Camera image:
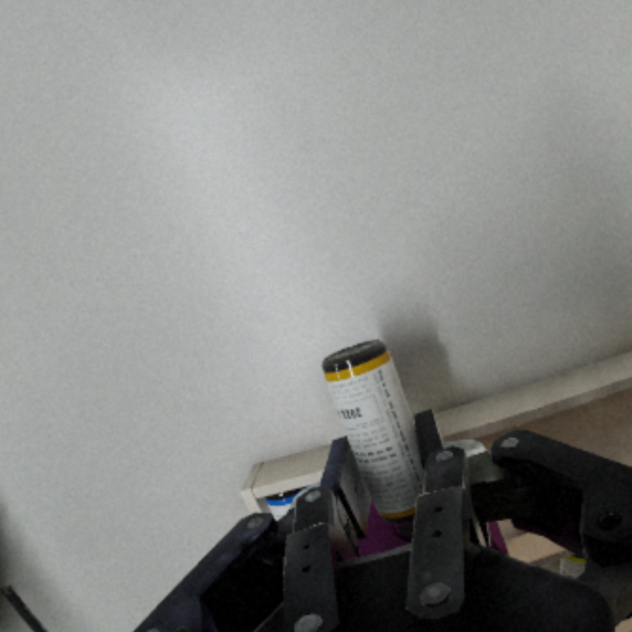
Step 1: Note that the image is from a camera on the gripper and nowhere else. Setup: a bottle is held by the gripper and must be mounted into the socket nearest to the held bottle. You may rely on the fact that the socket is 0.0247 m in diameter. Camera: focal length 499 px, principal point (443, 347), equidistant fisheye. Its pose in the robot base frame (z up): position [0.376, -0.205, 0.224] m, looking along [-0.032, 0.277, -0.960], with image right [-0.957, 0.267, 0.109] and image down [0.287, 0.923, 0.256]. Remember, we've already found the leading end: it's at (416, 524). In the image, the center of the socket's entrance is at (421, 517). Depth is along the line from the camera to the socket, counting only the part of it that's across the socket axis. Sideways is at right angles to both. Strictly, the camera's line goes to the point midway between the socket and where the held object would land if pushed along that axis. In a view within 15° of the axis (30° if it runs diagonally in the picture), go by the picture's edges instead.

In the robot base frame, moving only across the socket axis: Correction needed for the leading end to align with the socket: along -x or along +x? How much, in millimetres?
-x, 1.4 mm
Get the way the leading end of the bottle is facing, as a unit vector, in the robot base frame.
[-0.02, 1.00, 0.09]
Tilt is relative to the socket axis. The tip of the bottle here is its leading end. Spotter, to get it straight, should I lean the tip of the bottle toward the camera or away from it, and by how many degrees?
Away from the camera, 21°
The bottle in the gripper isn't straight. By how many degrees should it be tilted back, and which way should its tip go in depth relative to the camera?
21°, tip away from the camera
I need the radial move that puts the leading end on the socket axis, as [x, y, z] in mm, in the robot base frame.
[-1.4, -1.9, -7.0]
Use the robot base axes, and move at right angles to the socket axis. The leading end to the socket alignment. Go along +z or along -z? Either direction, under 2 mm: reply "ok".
-z
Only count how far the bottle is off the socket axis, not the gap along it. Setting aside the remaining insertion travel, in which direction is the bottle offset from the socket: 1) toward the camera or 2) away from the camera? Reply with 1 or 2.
1
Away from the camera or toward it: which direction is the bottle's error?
Toward the camera.
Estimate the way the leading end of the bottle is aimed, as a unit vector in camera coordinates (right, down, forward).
[0.30, 0.94, 0.19]
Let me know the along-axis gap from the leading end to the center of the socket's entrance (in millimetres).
5.3 mm
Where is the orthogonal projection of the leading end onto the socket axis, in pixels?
(417, 509)
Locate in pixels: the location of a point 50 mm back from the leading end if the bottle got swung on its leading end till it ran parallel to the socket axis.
(374, 428)
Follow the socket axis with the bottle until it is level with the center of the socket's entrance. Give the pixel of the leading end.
(420, 532)
